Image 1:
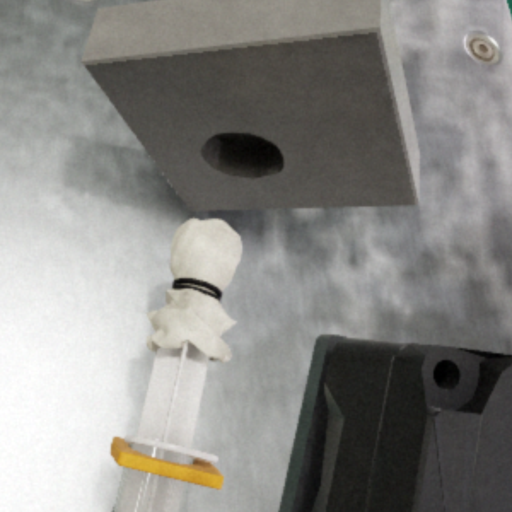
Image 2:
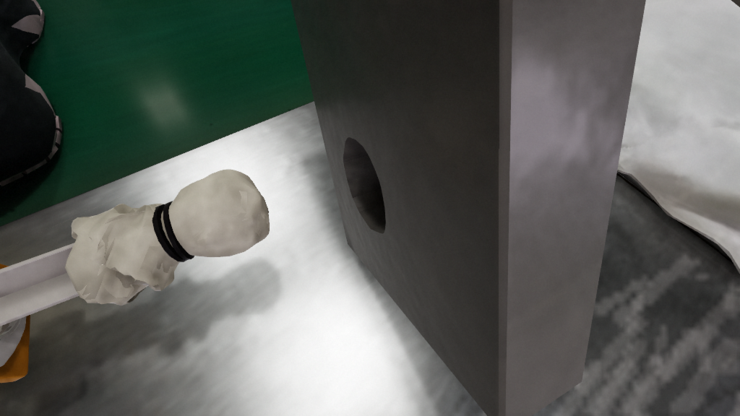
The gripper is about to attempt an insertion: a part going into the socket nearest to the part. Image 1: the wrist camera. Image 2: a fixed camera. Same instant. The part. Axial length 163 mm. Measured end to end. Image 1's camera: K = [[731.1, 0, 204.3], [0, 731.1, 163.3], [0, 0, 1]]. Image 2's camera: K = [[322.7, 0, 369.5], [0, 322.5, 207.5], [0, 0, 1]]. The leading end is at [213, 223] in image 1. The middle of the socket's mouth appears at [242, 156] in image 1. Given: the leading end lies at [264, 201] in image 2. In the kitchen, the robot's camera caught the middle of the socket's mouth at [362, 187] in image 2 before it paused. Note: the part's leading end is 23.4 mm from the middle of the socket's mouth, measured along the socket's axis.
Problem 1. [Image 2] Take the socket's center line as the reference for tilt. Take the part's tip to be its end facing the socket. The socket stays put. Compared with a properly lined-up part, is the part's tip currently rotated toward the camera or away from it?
The tip is rotated 6.7° toward the camera.
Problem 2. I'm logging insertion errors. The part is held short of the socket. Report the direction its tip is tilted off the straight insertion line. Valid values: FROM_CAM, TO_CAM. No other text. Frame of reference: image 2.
TO_CAM
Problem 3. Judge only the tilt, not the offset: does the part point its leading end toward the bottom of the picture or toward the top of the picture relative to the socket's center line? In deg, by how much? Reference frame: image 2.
up, 3.2°
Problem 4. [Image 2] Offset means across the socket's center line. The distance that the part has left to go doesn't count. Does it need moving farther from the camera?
No.
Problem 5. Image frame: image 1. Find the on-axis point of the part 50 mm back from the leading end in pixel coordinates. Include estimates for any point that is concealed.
[172, 407]
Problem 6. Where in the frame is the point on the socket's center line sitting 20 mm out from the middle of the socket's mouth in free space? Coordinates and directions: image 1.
[233, 216]
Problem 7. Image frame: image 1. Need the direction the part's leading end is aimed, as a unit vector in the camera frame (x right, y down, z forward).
[0.21, -0.89, 0.40]
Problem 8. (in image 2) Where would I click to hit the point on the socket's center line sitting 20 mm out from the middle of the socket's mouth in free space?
[285, 212]
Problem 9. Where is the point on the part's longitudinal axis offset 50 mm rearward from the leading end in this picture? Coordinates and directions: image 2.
[32, 288]
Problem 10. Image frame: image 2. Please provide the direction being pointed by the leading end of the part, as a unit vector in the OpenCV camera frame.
[0.91, -0.37, 0.19]
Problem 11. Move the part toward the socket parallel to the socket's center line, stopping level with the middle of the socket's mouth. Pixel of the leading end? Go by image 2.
[354, 173]
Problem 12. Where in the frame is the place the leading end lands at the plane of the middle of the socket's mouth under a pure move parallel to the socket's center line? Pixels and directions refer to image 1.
[225, 153]
